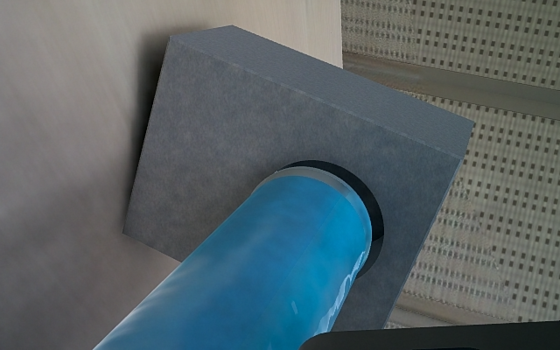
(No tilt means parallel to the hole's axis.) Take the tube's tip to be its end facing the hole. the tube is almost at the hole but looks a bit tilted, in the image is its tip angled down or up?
its tip is angled up.
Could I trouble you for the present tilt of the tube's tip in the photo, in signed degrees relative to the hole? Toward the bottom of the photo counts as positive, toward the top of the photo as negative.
-3.0°
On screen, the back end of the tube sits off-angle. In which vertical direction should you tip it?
Up
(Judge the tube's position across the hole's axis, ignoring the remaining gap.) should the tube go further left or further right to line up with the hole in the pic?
further right
